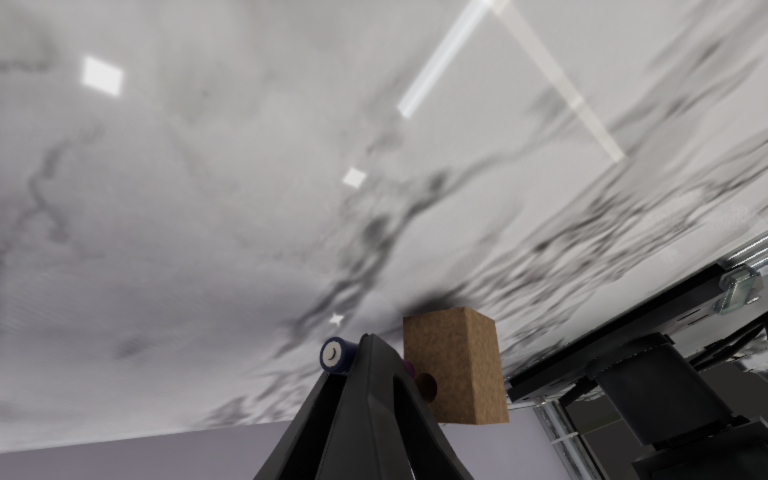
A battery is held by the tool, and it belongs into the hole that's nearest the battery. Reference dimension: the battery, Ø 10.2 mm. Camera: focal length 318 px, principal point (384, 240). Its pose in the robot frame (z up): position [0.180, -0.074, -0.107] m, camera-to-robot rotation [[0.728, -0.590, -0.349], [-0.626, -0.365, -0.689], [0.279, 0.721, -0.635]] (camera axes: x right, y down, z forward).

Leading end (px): (404, 373)
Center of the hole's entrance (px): (424, 388)
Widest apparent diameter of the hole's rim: 32 px
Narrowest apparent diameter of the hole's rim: 25 px
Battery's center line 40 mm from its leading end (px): (338, 355)
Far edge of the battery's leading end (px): (393, 372)
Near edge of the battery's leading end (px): (416, 375)
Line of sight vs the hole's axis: 32.3 deg
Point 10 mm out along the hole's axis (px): (409, 386)
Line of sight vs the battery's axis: 30.6 deg
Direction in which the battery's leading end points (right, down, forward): [0.54, 0.44, 0.72]
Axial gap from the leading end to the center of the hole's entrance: 0.0027 m
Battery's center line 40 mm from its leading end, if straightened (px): (328, 363)
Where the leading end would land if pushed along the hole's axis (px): (408, 374)
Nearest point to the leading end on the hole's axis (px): (420, 387)

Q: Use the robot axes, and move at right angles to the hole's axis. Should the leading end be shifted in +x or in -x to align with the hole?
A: +x

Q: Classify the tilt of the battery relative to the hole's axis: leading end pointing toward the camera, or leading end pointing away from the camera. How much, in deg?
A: Away, 5.3 deg

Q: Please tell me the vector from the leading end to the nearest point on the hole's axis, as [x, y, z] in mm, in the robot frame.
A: [4.7, 0.0, 7.4]

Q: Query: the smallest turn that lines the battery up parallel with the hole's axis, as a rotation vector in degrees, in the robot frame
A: [1, 0, 6]

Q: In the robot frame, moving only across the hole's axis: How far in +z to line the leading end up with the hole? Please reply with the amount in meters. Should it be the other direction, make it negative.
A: 0.0074

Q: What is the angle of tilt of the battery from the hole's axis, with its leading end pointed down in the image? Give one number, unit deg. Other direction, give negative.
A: 3.7

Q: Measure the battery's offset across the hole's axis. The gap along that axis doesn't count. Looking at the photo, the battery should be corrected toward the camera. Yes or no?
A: Yes

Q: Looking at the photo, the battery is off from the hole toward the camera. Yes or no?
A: No
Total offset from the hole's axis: 0.0088 m
